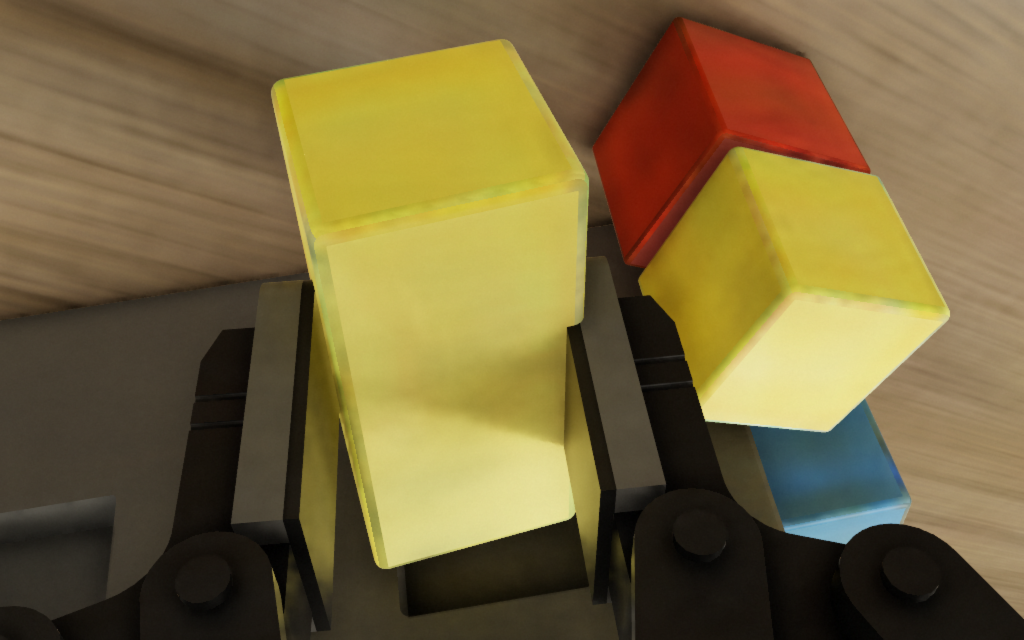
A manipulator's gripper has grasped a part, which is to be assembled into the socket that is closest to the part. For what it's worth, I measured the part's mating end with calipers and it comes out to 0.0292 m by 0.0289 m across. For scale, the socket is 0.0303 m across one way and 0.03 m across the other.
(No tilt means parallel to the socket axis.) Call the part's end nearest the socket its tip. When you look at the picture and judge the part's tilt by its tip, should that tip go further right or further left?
The tip should go further right.
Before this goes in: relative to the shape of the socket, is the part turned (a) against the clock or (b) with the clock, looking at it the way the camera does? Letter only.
a
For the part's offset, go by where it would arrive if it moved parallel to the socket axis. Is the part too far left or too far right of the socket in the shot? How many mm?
Left, 3.4 mm
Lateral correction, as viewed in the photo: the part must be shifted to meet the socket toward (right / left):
Right
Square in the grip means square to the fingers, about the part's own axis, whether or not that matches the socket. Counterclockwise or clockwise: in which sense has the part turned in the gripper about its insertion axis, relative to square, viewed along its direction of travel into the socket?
Counterclockwise
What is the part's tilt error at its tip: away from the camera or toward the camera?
The tip is off by 5.9° toward the camera.
